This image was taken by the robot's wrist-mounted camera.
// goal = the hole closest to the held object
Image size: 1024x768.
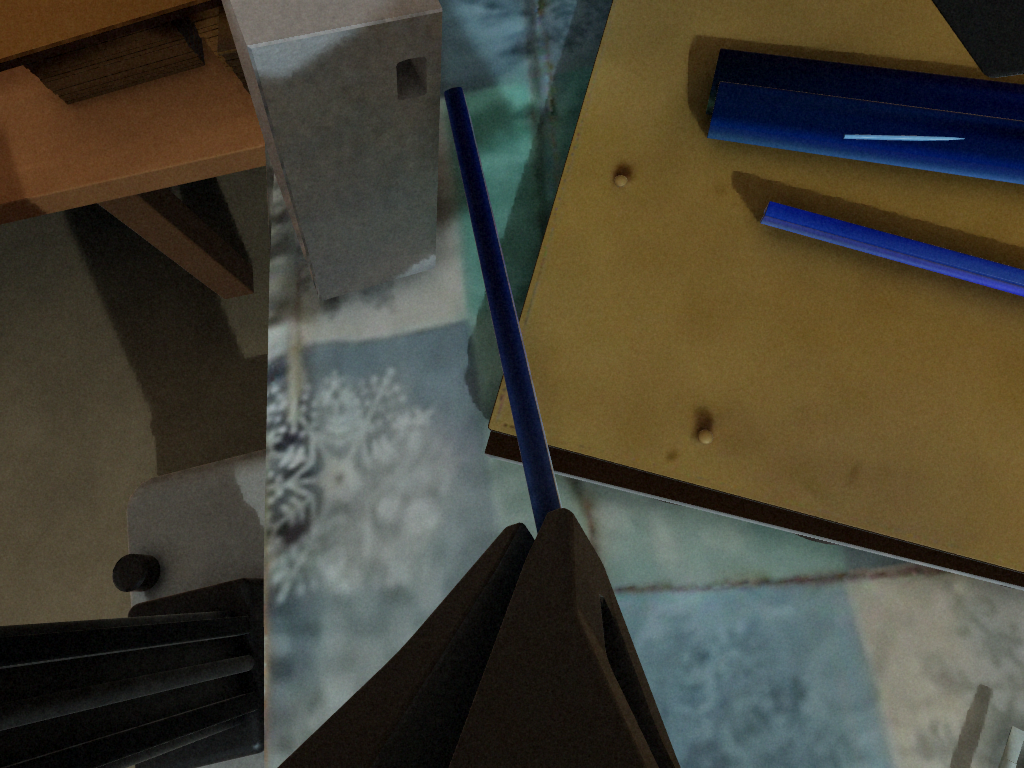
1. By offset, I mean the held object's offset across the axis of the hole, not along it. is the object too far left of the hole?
no
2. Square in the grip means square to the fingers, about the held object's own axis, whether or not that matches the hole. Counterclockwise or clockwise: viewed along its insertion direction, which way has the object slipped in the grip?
It has slipped clockwise in the grip.
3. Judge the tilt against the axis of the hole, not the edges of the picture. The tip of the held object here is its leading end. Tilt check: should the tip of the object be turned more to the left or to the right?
left
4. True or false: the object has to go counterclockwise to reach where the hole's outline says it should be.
False.
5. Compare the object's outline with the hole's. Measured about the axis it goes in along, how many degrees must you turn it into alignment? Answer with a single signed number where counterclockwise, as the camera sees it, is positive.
-15 degrees
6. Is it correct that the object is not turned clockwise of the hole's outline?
Yes
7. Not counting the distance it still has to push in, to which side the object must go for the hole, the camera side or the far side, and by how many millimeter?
To the camera side, 7 mm.
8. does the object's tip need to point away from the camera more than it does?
no
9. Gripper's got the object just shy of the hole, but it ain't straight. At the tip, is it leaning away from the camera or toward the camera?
Away
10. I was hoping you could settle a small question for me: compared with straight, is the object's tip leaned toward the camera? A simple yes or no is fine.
No
